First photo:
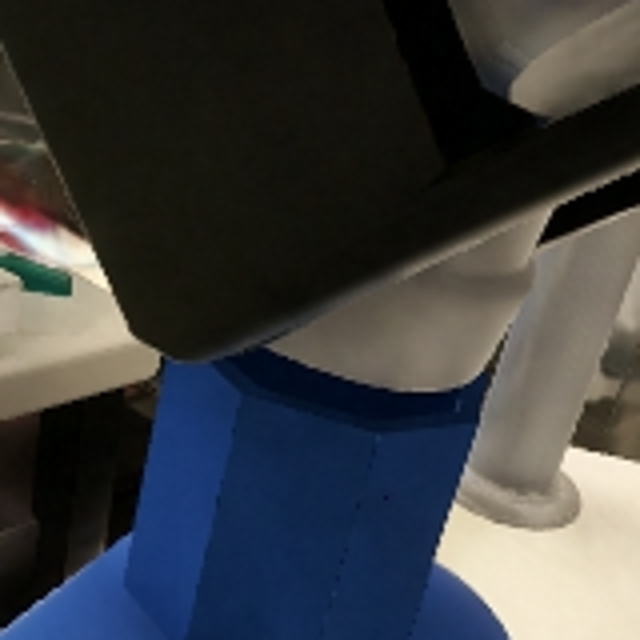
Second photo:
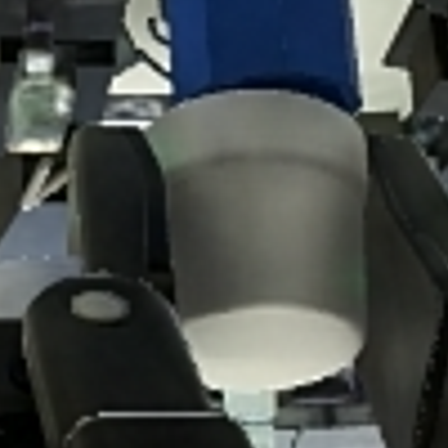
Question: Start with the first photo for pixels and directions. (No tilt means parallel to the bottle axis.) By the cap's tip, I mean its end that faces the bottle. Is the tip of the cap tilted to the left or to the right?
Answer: The tip is tilted to the left.
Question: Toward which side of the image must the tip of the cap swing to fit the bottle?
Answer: Right
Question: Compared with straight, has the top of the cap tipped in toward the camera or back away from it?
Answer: It has tipped 3.1 degrees in toward the camera.
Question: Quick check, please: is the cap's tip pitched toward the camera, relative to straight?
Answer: No
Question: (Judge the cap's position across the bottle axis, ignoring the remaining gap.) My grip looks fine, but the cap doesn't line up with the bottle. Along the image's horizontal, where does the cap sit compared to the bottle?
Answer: To the left of it.
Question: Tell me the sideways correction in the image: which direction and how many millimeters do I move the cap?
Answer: Right, 3.2 mm
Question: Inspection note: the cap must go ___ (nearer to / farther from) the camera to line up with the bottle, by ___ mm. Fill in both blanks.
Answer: Nearer to, 3.6 mm
